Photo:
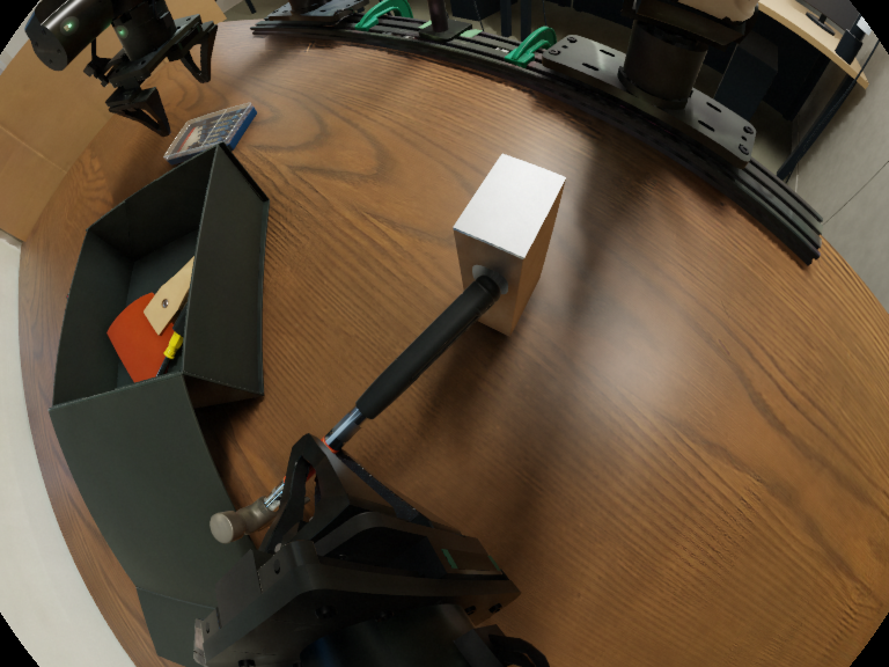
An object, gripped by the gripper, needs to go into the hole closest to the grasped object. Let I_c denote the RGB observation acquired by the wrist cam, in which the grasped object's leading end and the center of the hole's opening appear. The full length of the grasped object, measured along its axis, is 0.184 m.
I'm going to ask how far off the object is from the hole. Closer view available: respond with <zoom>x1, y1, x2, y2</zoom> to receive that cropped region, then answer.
<zoom>390, 220, 560, 390</zoom>
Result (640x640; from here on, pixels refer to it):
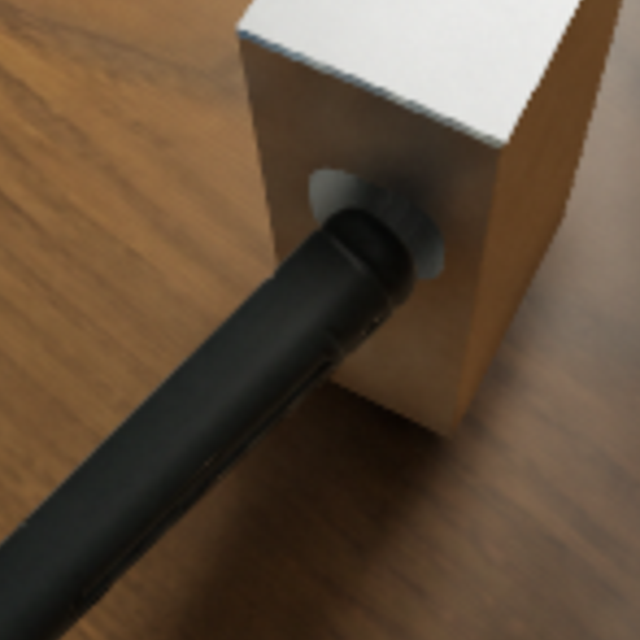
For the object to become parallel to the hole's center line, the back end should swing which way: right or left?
right
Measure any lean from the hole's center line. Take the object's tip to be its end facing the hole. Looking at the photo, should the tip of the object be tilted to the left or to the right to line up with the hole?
To the left.
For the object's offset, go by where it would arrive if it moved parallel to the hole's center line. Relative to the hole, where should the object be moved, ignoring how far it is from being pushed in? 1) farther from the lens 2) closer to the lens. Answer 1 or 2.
1
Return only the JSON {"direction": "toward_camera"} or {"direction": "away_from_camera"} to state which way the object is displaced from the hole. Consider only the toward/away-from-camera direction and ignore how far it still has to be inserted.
{"direction": "toward_camera"}
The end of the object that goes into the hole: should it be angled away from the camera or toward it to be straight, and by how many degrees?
Away from the camera, 14°
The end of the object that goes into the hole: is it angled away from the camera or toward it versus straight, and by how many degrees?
Toward the camera, 14°
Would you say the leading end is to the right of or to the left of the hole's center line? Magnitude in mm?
right, 2 mm
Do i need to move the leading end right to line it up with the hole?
no
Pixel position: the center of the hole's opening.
(376, 226)
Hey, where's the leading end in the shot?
(393, 234)
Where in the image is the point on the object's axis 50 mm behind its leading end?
(87, 538)
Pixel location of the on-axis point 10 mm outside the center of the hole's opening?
(337, 294)
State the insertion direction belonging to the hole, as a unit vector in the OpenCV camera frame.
[0.49, -0.85, 0.20]
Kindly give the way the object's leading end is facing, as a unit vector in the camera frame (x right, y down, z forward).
[0.71, -0.70, -0.05]
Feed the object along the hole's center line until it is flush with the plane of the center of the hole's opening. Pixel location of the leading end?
(401, 219)
